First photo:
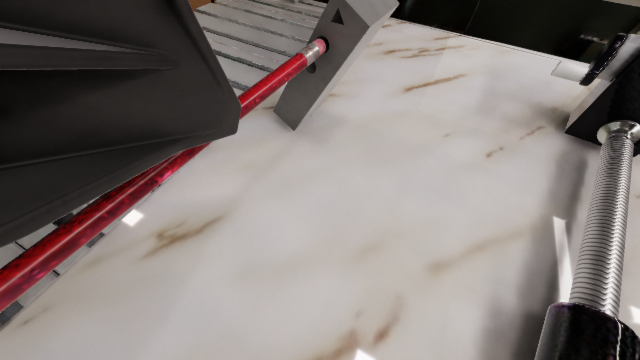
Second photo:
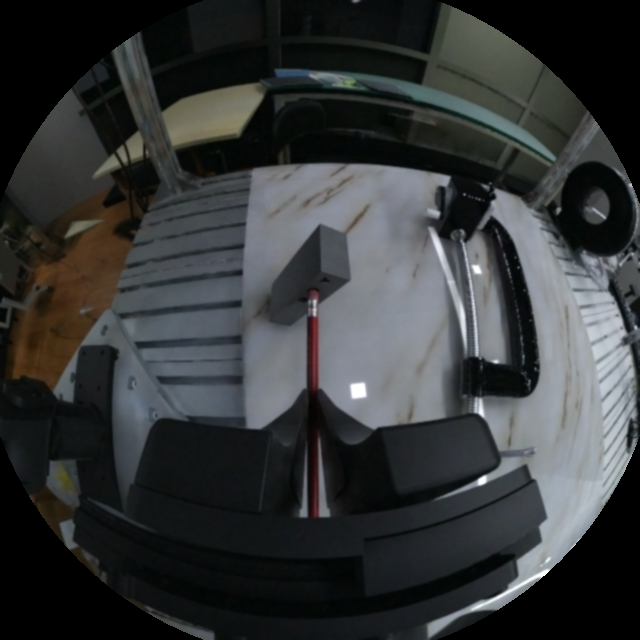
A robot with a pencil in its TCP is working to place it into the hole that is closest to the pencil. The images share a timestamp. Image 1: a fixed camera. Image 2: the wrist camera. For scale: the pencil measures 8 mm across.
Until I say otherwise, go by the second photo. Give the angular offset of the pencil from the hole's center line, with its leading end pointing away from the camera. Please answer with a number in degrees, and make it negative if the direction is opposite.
-2
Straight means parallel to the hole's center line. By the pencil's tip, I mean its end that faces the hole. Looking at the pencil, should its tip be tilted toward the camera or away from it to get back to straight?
away
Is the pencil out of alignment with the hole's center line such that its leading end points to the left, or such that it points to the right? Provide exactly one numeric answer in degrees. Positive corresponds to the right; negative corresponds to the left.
1
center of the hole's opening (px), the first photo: [322, 44]
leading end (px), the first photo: [321, 45]
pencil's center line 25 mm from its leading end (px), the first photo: [294, 65]
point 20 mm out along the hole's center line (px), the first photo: [301, 59]
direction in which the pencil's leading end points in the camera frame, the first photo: [0.52, -0.69, 0.50]
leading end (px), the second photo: [312, 291]
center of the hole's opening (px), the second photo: [313, 290]
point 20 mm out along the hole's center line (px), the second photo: [313, 316]
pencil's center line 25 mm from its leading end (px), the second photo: [312, 325]
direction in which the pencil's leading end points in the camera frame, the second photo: [-0.01, -0.94, 0.33]
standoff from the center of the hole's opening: 0.9 mm
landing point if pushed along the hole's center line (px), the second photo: [312, 290]
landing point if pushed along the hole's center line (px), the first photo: [322, 44]
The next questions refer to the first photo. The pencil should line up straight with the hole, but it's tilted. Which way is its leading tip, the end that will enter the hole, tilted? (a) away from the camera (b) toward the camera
b
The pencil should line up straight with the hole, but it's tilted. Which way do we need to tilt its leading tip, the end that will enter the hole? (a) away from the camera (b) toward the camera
a
